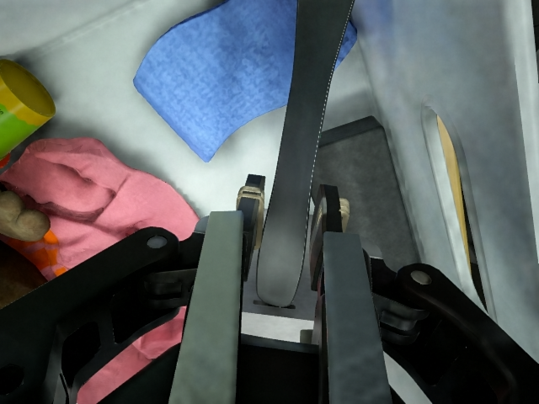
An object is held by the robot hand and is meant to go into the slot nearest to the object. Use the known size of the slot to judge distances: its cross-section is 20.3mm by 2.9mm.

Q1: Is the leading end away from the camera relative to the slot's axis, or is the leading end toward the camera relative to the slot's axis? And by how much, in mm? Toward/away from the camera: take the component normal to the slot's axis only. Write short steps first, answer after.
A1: Leading end at (273, 304), slot at (274, 304)
Gap along the axis ≈ 1.4 mm
Pushed straight in, it lands at (272, 306)
Its miss has a component of 2.3 px toward the camera
Scale that way ≈ 1.46 px/mm
Offset = 2.3 / 1.46 = 1.6 mm
Answer: 1.6 mm toward
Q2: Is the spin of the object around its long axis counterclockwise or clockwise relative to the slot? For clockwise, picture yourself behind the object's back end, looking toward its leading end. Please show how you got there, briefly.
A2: Across its leading end, its midline runs from (260, 300) to (286, 308)
Matched to the slot, that would run from (259, 302) to (286, 306)
So it's rolled about 12° clockwise
Answer: clockwise
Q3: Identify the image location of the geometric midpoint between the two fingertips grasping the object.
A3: (290, 202)
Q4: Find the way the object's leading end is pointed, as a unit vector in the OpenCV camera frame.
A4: [-0.12, 0.88, 0.46]
